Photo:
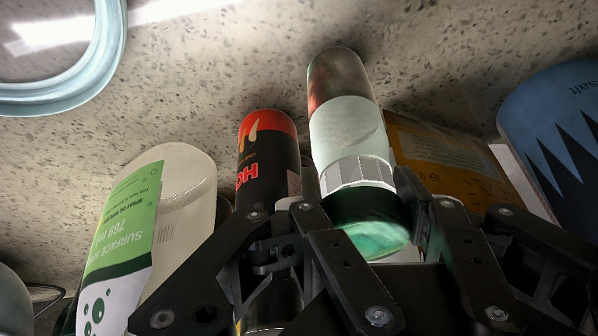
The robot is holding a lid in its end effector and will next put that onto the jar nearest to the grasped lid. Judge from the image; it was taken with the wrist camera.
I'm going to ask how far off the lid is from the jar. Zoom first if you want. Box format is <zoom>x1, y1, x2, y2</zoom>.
<zoom>280, 130, 430, 280</zoom>
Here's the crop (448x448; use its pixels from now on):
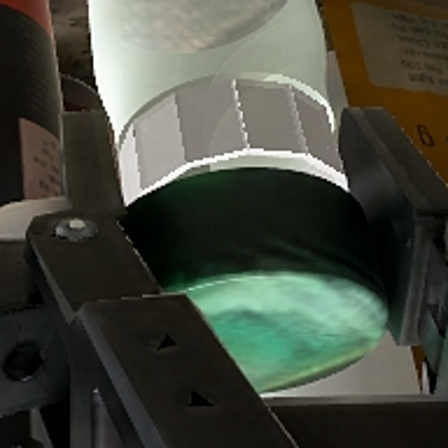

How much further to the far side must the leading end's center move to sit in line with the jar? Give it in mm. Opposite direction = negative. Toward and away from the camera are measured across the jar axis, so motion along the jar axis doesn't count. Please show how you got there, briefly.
Leading end at (232, 241), jar at (238, 215)
Gap along the axis ≈ 6.2 mm
Pushed straight on, it lands at (225, 208)
Its miss has a component of 9.0 px to the near side
Scale that way ≈ 3.35 px/mm
Offset = 9.0 / 3.35 = 2.7 mm
=> 2.7

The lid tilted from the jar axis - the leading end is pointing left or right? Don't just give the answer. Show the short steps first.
Leading end at (232, 241)
10 mm back along its center line: (241, 298)
If it were straight, that would be at (243, 298)
The difference has a component of 1.8 px left
At about 6.74 px/mm, that's 1.8 / 6.74 = 0.3 mm
Its back end leans asin(0.3 / 10) = 2° that way, so its leading end points right
=> Right

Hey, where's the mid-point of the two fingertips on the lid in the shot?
(217, 156)

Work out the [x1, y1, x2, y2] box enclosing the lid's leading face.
[100, 163, 366, 305]

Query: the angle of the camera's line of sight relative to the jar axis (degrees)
58

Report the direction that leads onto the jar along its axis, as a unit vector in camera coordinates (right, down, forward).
[-0.06, -0.78, 0.63]

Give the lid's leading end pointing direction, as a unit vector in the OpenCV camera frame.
[-0.03, -0.78, 0.62]
